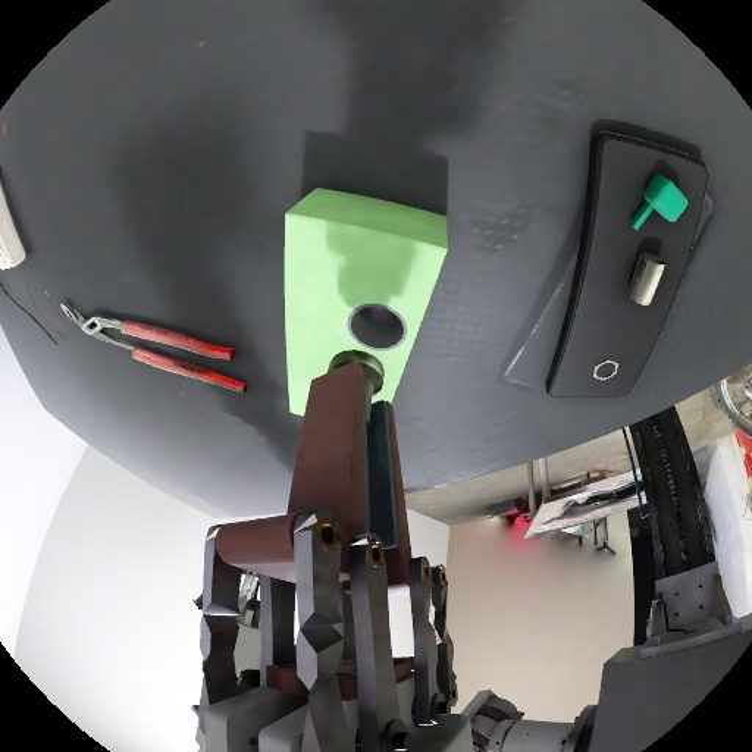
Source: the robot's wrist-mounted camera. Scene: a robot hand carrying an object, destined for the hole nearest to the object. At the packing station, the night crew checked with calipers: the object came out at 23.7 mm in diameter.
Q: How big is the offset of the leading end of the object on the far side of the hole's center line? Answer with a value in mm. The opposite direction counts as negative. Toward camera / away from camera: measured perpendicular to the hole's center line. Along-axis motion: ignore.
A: 1.7

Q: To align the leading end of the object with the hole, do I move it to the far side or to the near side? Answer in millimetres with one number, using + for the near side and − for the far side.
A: 1.7

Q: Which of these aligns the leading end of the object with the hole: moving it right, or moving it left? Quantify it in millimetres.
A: right, 3.7 mm

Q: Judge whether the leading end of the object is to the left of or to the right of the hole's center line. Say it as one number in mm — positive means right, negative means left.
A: -3.7

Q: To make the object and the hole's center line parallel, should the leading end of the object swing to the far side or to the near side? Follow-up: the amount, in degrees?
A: near side, 1.8°
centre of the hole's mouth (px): [376, 328]
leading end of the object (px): [356, 370]
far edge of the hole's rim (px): [371, 347]
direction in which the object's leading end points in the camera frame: [0.08, -0.74, 0.67]
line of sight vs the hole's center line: 41.1°
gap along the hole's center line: 27.8 mm
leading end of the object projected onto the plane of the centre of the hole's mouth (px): [368, 328]
